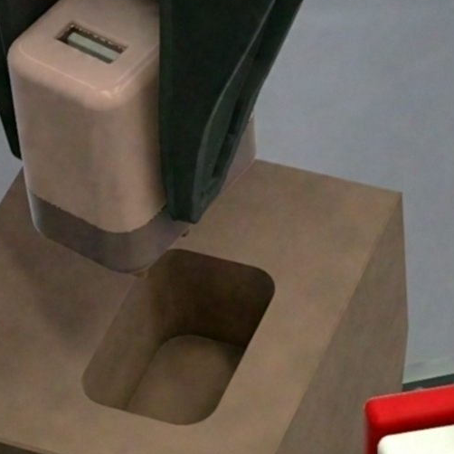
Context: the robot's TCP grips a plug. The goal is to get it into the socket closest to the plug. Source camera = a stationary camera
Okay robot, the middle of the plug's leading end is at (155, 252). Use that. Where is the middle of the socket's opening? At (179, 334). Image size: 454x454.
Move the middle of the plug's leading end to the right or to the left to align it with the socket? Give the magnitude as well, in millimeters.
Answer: Right, 2.2 mm
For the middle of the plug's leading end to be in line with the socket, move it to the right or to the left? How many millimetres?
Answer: Right, 2.2 mm
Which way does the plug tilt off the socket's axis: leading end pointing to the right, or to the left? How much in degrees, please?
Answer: Left, 1 degree
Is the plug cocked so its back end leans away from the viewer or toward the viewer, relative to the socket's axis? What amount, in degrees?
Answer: Away, 1 degree
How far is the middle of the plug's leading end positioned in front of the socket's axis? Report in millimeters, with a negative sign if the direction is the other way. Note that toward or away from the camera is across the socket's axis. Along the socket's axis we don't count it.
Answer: -1.8
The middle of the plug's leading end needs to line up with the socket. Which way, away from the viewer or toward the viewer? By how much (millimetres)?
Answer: Toward, 1.8 mm
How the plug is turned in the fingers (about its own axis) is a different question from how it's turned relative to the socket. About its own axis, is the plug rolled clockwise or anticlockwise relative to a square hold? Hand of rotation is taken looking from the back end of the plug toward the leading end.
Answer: Clockwise
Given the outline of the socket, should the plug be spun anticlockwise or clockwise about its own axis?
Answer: Anticlockwise
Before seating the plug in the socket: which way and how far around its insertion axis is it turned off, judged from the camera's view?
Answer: clockwise 15°
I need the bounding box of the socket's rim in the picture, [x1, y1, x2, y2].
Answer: [70, 242, 285, 432]
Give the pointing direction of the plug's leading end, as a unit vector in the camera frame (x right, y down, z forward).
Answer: [0.09, 0.65, 0.75]
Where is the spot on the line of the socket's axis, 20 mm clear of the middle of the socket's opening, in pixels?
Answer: (169, 266)
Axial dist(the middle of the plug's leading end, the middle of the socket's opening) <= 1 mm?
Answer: No
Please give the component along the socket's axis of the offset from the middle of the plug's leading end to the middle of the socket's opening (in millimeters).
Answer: 22.5 mm
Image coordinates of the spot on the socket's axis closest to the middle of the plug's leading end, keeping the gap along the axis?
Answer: (167, 257)
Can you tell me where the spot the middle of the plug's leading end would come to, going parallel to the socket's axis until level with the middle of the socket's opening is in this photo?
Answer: (167, 329)
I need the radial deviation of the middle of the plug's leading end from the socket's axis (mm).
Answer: 2.9 mm
